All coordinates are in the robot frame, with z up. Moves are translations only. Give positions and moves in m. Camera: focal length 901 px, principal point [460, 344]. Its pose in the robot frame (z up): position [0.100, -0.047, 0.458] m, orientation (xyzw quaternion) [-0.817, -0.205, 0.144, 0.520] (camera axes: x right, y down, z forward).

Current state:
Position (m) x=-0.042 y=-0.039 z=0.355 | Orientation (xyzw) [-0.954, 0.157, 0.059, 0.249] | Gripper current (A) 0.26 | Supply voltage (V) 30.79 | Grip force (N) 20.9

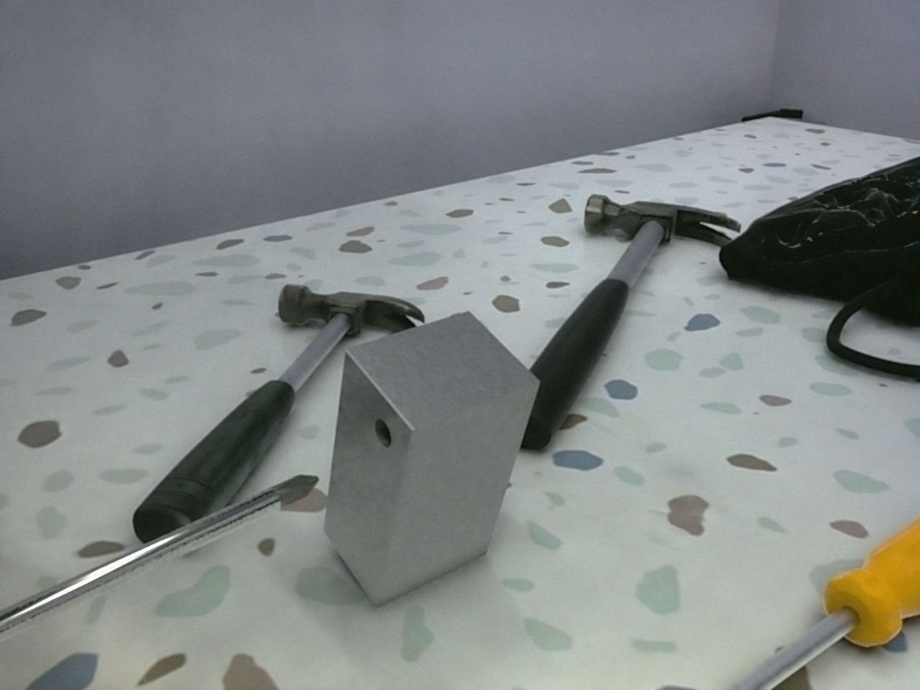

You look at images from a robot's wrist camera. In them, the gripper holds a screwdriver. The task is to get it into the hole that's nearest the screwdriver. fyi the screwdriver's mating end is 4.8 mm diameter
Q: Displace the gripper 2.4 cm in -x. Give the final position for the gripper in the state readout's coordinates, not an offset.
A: x=-0.066 y=-0.039 z=0.355
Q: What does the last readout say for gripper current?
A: 0.26 A
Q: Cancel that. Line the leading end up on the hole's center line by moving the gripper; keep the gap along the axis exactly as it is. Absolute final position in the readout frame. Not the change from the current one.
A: x=-0.043 y=-0.039 z=0.359
